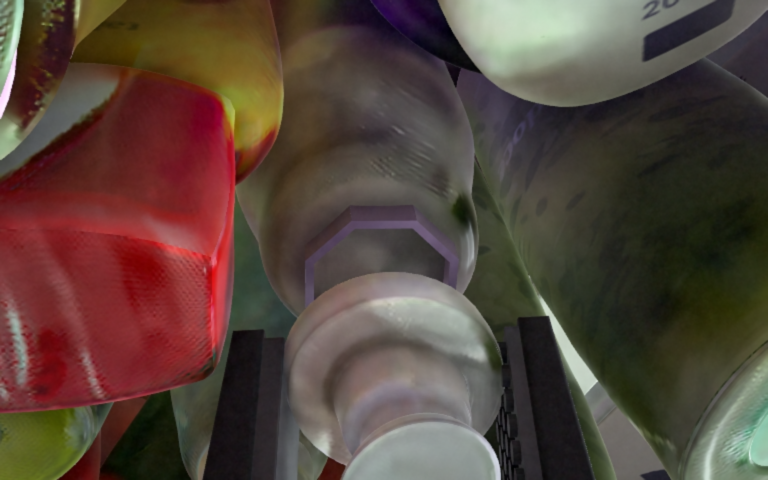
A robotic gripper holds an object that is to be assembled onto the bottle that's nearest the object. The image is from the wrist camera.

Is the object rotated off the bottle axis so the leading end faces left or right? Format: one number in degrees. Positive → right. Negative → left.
0
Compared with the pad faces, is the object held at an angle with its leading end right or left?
Left
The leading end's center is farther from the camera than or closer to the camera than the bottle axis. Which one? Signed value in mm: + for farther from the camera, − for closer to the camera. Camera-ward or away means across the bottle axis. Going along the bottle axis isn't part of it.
+1.6
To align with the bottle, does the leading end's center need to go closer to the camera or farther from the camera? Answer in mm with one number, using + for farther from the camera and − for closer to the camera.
-1.6
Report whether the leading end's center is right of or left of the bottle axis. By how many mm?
0.5 mm left
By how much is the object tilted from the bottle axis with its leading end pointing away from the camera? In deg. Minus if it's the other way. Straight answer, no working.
+2
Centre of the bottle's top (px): (381, 287)
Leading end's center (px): (388, 360)
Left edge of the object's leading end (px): (283, 375)
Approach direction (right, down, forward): [-0.08, -0.51, 0.86]
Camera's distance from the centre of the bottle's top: 15.0 cm
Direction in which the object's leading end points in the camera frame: [-0.08, -0.47, 0.88]
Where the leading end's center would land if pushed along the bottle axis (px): (379, 296)
